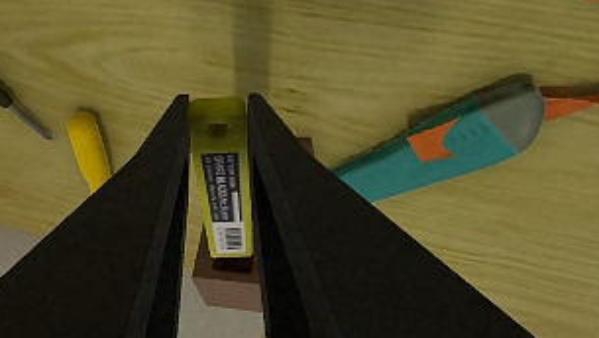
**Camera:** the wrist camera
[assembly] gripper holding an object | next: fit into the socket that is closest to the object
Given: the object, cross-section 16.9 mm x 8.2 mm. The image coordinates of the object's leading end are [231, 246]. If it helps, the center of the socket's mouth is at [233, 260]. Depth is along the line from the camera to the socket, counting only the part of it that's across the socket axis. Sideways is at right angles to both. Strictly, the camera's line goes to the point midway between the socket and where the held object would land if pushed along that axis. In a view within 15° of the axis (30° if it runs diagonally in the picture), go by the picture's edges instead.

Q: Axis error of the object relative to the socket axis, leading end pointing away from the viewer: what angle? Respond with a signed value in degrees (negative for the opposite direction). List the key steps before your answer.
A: Leading end at [231, 246]
50 mm back along its center line: [225, 195]
If it were straight, that would be at [200, 170]
The difference has a component of 30.2 px toward the viewer
At about 2.53 px/mm, that's 30.2 / 2.53 = 11.9 mm
Its tail end leans asin(11.9 / 50) = 14° that way, so its leading end points away from the viewer
So: 14
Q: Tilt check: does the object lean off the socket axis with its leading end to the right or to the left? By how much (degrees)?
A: Left, 5 degrees
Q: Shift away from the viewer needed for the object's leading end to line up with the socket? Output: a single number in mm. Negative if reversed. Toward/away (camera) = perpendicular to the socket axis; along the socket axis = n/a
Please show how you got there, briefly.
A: Leading end at [231, 246], socket at [233, 260]
Gap along the axis ≈ 18.4 mm
Pushed straight in, it lands at [240, 269]
Its miss has a component of 11.3 px toward the viewer
Scale that way ≈ 2.37 px/mm
Offset = 11.3 / 2.37 = 4.8 mm
So: 4.8
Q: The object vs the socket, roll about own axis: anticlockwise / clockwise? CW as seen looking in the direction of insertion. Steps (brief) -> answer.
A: Across its leading end, its midline runs from [210, 247] to [251, 245]
Matched to the socket, that would run from [211, 243] to [251, 250]
So it's rolled about 11° anticlockwise
So: Anticlockwise
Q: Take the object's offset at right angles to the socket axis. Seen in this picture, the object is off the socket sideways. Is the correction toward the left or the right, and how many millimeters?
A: Toward the left, 1.5 mm
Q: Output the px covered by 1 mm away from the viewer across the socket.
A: 2.3
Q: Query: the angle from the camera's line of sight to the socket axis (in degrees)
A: 29 degrees
